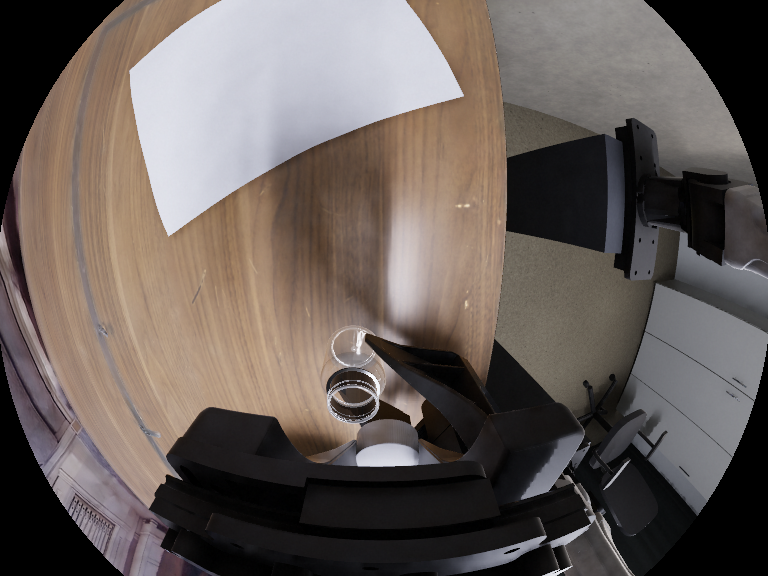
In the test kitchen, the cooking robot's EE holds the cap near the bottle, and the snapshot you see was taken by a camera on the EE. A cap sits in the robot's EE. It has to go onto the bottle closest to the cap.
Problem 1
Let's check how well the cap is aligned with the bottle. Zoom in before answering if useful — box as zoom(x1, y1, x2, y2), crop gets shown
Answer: zoom(280, 340, 480, 540)
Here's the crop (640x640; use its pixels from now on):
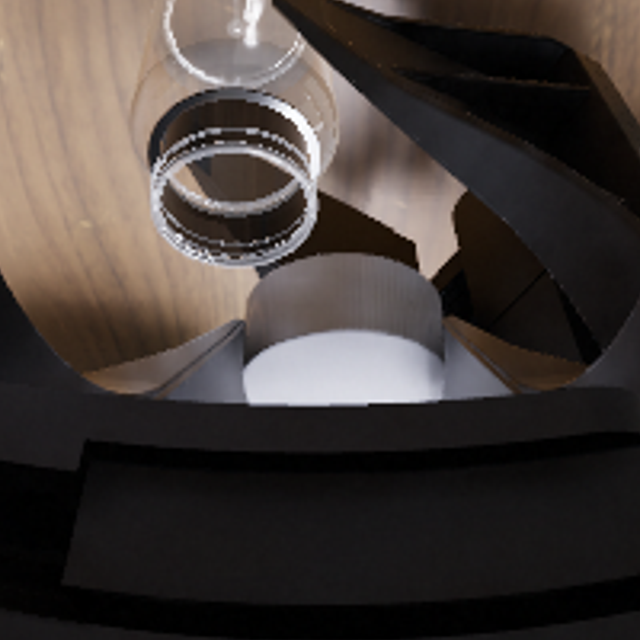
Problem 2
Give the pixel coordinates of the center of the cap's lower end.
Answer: (347, 312)
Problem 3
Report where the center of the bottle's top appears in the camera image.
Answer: (233, 212)
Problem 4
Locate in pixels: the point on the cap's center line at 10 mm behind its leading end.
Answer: (348, 354)
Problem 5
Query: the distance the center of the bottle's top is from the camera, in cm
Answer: 17.2 cm
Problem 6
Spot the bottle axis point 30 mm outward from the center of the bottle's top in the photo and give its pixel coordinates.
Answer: (234, 325)
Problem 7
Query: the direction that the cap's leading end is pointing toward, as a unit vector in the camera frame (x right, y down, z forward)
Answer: [-0.01, -0.36, 0.93]
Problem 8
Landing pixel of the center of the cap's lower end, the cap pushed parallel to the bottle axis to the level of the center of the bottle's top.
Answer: (339, 257)
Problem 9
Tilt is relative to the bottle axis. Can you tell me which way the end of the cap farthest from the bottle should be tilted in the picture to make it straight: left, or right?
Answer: Right
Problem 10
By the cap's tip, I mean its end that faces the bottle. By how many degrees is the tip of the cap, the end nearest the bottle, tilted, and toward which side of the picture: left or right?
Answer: 5° to the right
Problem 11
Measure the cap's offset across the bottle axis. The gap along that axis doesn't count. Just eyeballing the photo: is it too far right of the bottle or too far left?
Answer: It's too far right.
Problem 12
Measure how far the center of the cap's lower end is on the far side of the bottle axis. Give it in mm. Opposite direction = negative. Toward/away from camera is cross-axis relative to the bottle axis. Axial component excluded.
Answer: 14.7
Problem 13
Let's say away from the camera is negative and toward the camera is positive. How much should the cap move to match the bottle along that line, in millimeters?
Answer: +14.7 mm
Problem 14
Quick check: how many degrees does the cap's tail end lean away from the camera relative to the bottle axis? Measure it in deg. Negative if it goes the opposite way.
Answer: 5
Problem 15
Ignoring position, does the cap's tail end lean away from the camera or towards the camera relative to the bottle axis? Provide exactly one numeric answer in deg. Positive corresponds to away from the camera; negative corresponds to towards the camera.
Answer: 5
